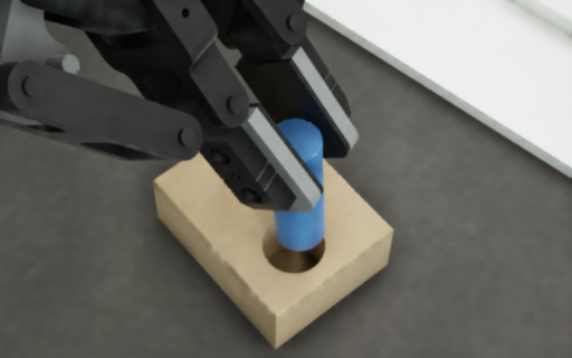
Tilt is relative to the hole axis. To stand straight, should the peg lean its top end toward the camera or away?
toward
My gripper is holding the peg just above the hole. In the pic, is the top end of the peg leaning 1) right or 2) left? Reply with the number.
2
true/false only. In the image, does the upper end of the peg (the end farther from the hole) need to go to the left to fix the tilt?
false
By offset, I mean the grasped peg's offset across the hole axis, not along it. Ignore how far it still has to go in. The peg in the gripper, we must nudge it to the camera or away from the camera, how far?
To the camera, 3.9 mm.
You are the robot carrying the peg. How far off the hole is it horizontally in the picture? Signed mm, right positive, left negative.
+1.8 mm
